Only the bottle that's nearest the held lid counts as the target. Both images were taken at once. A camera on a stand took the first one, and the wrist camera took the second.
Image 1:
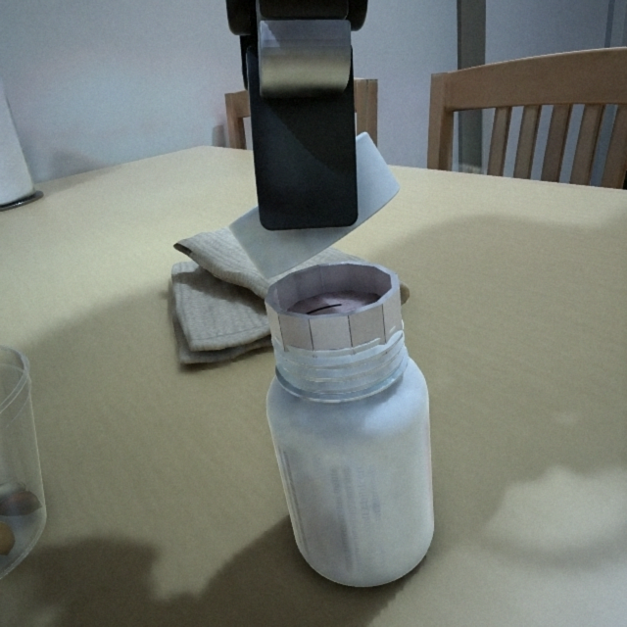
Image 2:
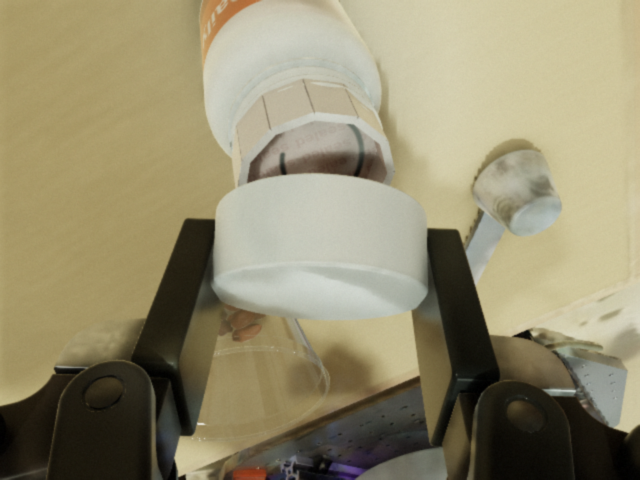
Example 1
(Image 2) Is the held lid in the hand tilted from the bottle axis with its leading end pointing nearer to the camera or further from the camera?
Nearer

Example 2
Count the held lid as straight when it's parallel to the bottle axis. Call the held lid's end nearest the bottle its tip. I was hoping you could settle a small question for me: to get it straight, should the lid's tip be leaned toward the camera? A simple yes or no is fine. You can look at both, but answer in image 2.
No

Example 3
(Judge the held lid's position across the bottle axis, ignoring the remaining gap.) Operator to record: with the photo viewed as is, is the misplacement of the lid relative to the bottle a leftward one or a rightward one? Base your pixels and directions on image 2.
Leftward

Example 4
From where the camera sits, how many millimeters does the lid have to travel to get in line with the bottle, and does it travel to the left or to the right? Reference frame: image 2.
1.6 mm, to the right

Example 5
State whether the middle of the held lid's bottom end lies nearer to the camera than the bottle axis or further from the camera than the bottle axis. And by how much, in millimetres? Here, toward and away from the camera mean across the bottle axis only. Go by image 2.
2.2 mm nearer

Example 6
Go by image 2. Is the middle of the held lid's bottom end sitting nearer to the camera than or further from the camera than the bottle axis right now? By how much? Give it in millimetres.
2.2 mm nearer

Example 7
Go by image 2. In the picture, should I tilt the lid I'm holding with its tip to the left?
Yes

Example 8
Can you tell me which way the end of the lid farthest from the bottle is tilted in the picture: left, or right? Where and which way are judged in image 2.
Left

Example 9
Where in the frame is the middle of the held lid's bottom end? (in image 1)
(329, 232)

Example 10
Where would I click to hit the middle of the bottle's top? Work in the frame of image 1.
(331, 286)

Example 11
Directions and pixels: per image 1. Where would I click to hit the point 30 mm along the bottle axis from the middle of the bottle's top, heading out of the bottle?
(316, 180)

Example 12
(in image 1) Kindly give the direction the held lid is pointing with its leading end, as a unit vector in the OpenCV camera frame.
[0.55, 0.80, 0.24]

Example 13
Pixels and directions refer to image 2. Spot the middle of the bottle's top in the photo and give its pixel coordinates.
(317, 183)

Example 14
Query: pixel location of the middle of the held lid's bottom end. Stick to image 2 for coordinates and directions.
(321, 221)

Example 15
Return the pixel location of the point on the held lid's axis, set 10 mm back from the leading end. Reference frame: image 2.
(319, 266)

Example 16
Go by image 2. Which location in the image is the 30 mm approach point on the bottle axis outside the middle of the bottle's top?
(346, 278)

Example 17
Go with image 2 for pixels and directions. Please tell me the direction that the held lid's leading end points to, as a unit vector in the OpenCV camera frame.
[0.04, -0.94, 0.35]

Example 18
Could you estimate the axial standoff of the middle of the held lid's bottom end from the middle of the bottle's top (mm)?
15.0

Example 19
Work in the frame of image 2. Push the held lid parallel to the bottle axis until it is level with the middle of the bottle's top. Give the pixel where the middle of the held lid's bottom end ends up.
(308, 178)

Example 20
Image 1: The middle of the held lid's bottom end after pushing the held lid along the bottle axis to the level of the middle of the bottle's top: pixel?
(336, 282)

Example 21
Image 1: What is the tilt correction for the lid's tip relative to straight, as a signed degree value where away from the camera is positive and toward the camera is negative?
+10°

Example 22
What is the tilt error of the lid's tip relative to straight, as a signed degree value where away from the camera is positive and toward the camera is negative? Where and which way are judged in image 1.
-10°
